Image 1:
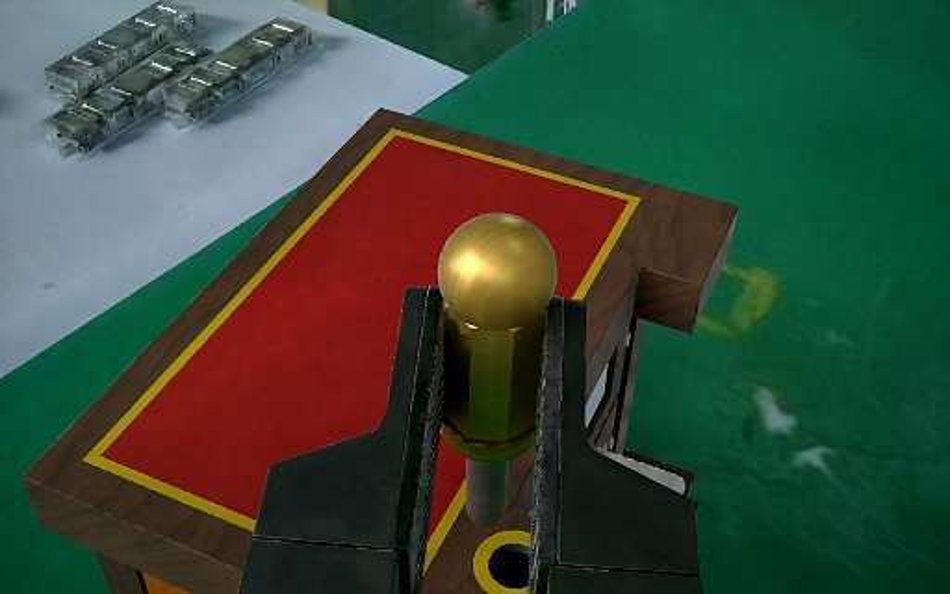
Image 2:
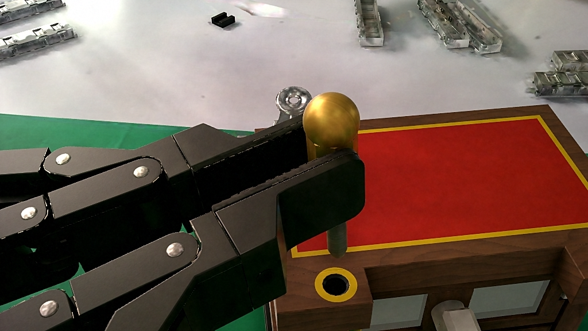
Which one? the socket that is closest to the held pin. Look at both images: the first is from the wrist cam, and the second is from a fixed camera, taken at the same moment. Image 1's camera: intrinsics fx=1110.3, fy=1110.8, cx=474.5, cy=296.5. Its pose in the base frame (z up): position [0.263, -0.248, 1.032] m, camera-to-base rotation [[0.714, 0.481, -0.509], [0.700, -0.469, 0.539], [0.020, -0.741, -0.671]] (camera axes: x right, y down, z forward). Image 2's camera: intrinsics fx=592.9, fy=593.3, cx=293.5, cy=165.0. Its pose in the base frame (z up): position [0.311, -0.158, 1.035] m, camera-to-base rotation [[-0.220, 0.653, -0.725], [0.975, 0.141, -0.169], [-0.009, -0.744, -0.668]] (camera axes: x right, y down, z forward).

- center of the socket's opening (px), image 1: x=515, y=565
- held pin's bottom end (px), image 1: x=484, y=516
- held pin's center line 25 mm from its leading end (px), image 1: x=490, y=417
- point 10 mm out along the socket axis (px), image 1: x=518, y=526
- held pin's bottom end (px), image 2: x=337, y=253
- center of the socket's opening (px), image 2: x=335, y=284
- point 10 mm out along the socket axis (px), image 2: x=337, y=263
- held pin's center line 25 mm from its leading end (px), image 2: x=335, y=198
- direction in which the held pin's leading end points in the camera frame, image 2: [0.08, 0.71, 0.70]
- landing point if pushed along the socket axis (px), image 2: x=336, y=268
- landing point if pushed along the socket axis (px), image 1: x=483, y=545

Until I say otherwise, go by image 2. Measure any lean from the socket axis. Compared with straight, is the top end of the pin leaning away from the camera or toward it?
Toward

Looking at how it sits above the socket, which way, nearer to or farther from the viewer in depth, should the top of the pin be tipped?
Away from the viewer

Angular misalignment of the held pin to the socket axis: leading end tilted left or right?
right

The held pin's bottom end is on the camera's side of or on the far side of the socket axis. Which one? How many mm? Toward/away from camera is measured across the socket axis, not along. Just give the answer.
6 mm to the far side

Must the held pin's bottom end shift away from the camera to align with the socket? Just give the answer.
no
